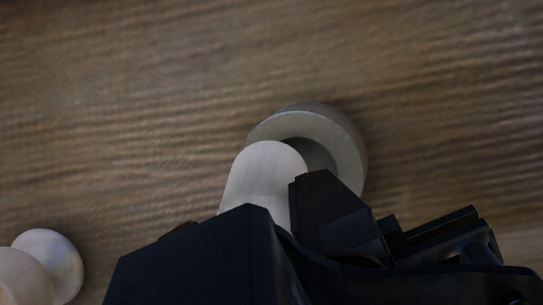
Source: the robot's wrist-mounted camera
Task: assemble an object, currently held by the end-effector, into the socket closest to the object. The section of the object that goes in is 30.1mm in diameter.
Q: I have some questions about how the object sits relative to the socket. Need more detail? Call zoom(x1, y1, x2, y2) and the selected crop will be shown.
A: zoom(160, 80, 350, 270)
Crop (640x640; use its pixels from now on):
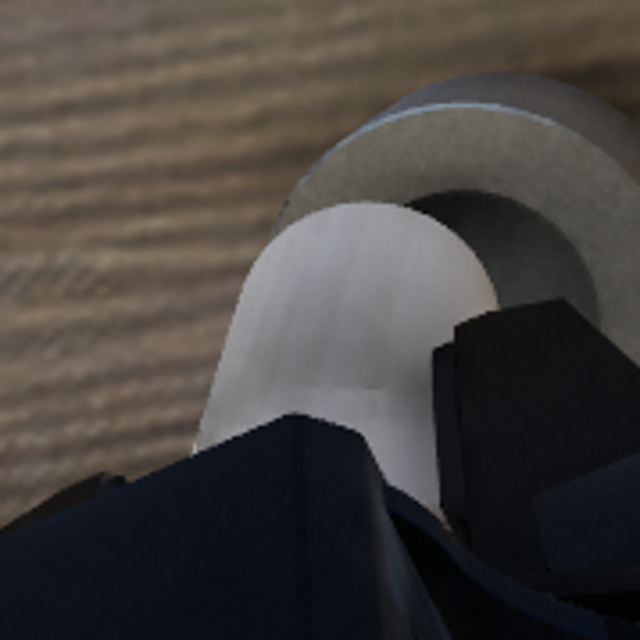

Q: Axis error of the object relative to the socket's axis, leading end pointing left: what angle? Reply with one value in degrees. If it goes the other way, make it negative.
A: +11

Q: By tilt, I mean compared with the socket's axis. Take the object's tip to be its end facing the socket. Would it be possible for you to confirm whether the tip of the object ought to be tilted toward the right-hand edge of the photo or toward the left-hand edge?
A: It ought to be tilted toward the right-hand edge.

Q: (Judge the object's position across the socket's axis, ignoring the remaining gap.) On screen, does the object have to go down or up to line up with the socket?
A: Down

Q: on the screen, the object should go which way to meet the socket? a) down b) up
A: a

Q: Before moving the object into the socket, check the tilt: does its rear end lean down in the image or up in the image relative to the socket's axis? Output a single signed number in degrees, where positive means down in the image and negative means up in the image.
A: +1
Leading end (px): [367, 331]
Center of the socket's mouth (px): [467, 320]
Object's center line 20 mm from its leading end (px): [364, 384]
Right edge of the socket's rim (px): [600, 327]
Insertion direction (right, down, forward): [0.21, -0.20, 0.96]
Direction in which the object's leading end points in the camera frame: [0.01, -0.23, 0.97]
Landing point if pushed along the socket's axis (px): [397, 297]
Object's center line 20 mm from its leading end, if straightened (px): [327, 379]
